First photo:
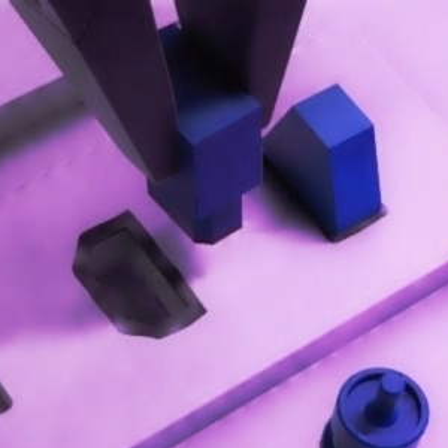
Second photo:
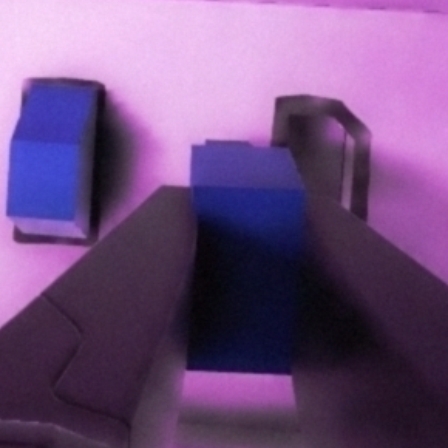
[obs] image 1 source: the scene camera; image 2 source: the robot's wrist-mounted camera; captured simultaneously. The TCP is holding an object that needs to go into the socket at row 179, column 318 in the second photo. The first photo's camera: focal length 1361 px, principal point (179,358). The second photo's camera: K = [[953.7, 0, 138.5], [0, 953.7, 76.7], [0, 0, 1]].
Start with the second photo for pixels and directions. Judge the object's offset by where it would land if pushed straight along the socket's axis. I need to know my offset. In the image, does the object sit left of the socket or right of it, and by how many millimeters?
Left of it, 12 mm
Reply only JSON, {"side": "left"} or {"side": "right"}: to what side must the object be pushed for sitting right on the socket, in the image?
{"side": "right"}
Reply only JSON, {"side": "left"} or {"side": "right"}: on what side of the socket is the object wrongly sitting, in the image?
{"side": "left"}
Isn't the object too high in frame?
No
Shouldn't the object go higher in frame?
Yes
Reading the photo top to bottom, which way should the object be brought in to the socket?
Toward the top
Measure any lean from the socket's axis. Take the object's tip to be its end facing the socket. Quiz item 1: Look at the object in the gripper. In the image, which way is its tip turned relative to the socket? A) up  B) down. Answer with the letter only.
A
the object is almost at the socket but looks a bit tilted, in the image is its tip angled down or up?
its tip is angled up.
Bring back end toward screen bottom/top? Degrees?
Toward screen top, 7°
